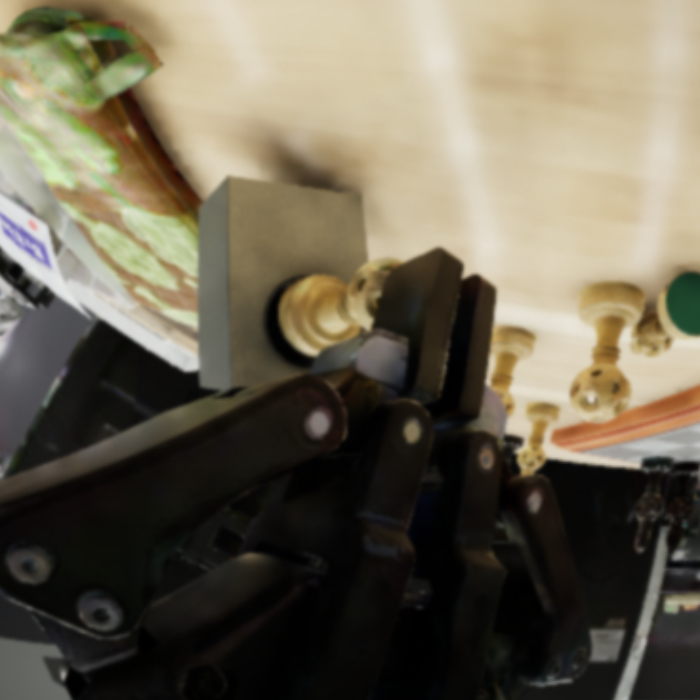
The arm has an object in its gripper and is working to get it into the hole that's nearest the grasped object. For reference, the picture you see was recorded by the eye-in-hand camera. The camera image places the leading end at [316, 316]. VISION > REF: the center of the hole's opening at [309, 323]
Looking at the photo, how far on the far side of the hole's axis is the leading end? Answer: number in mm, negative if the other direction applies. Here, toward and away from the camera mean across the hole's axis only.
1.7
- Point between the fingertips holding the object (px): [443, 277]
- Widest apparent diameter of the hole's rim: 91 px
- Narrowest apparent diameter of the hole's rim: 82 px
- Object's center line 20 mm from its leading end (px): [346, 308]
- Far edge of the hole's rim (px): [348, 314]
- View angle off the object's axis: 29 deg
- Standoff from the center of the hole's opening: 2.5 mm
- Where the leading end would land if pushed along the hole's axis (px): [312, 317]
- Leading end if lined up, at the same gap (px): [313, 322]
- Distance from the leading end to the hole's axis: 2.4 mm
